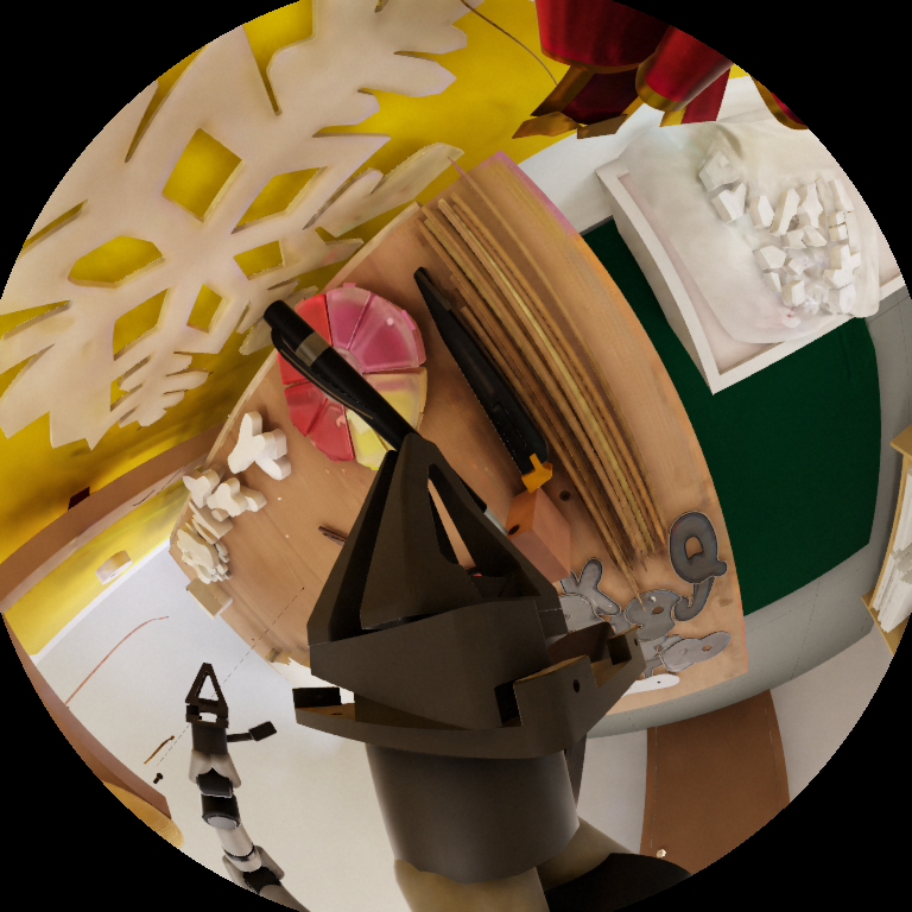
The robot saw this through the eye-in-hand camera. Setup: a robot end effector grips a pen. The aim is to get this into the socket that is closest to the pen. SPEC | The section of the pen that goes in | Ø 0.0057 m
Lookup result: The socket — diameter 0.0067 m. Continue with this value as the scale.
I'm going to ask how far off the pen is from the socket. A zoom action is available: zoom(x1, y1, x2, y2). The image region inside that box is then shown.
zoom(450, 490, 570, 610)
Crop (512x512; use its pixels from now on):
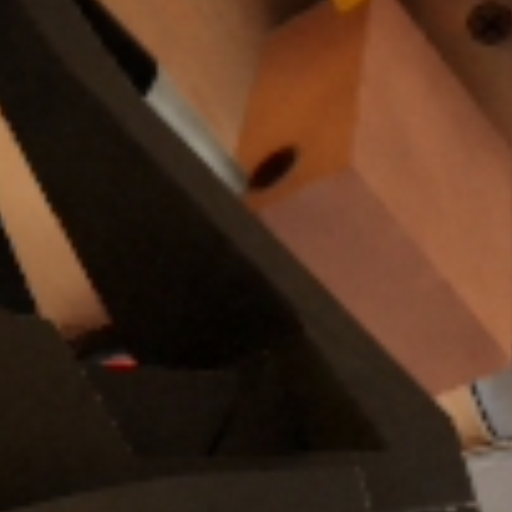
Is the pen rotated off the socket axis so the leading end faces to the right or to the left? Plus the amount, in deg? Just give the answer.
Right, 5°
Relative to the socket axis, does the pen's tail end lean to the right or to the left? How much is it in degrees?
Left, 5°
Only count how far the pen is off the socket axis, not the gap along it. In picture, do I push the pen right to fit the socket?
Yes
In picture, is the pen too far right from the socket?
No
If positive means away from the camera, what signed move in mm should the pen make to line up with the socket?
+2.6 mm
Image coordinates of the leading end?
x=242, y=189
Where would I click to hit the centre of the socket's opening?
x=272, y=168
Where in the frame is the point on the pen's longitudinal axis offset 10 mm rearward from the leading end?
x=188, y=140
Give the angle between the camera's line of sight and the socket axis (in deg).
65°
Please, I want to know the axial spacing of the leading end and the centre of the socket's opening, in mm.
1.6 mm
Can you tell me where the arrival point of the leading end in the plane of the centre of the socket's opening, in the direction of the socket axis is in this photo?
x=250, y=199
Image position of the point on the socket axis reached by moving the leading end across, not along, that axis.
x=264, y=159
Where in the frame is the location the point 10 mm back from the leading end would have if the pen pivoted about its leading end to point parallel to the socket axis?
x=189, y=128
